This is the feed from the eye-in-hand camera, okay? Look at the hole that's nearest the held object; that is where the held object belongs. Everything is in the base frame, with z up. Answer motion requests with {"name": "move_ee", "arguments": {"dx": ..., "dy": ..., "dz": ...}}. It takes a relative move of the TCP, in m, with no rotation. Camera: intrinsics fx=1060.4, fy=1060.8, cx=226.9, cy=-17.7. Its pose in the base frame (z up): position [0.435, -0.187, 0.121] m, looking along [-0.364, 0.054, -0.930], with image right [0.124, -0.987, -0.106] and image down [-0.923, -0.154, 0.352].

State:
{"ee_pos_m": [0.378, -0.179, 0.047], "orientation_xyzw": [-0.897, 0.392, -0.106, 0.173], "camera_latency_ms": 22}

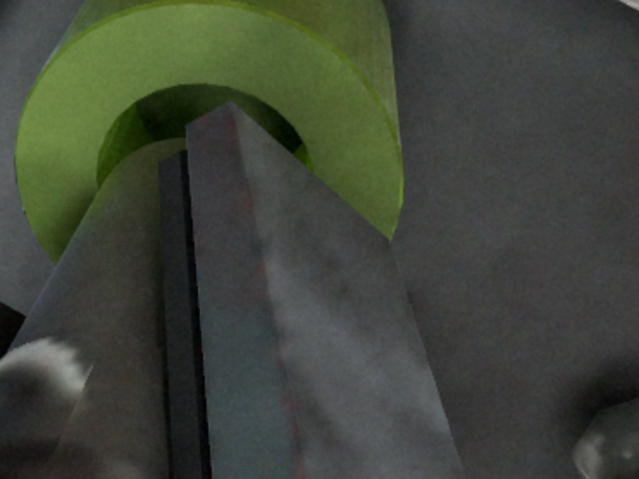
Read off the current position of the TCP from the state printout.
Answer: [0.378, -0.179, 0.047]
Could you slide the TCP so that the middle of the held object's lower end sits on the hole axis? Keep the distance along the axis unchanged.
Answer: {"name": "move_ee", "arguments": {"dx": 0.003, "dy": 0.000, "dz": 0.000}}
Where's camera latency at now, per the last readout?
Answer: 22 ms
